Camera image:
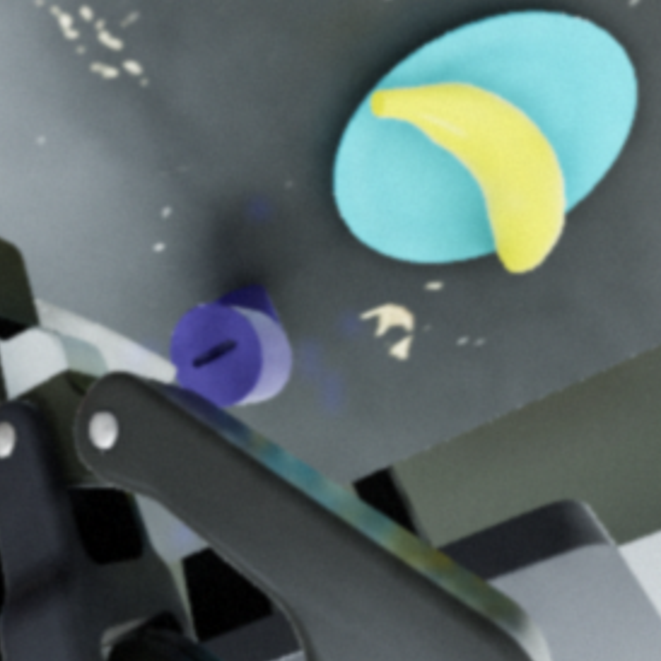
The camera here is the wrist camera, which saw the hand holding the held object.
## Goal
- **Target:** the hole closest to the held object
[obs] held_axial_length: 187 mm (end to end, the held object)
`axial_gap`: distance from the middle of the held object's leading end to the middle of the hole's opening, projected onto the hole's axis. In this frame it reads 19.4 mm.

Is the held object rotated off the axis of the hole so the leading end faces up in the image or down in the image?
down

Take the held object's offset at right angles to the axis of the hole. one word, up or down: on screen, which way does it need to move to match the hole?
up

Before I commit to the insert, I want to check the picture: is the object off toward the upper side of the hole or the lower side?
It's off toward the lower side in the picture.

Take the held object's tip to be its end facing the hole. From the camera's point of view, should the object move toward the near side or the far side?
Toward the near side.

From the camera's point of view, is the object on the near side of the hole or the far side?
The far side.

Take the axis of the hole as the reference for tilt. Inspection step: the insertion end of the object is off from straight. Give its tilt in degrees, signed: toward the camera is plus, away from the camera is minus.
6°

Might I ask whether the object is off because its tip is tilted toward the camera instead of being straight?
Yes
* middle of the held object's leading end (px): (161, 384)
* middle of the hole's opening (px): (213, 353)
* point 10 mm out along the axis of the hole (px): (202, 353)
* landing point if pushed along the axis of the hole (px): (186, 382)
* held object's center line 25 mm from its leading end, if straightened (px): (123, 386)
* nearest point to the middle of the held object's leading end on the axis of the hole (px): (190, 353)
